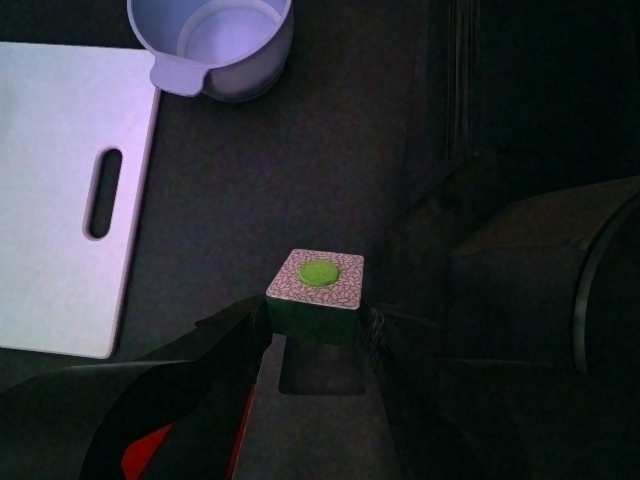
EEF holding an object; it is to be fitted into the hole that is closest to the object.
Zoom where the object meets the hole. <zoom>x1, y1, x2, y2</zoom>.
<zoom>200, 210, 430, 440</zoom>
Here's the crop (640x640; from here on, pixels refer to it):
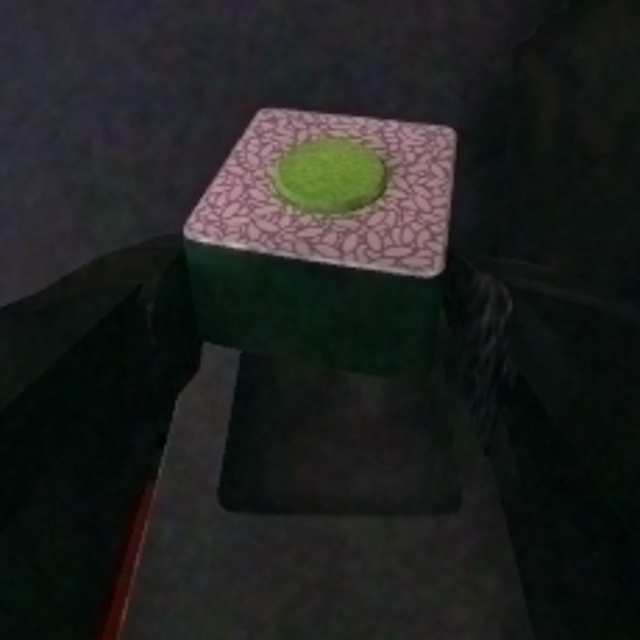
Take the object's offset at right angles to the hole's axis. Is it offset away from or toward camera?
Away
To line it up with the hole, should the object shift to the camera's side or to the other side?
the camera's side
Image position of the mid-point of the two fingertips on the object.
x=327, y=253
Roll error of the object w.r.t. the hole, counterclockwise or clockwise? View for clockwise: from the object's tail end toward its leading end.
Clockwise
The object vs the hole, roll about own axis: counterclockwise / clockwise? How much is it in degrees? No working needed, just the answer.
11° clockwise
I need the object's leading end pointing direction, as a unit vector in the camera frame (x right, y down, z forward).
[0.01, 0.89, 0.47]
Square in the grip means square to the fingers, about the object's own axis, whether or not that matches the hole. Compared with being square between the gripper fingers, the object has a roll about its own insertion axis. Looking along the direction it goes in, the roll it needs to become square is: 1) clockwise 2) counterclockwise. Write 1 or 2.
2
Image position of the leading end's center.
x=335, y=274
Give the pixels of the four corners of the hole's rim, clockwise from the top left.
x=248, y=309, x=434, y=308, x=467, y=516, x=213, y=515
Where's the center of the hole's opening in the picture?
x=340, y=396
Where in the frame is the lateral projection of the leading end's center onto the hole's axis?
x=338, y=288
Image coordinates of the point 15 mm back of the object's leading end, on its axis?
x=334, y=206
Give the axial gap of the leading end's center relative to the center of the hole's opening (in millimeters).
28.8
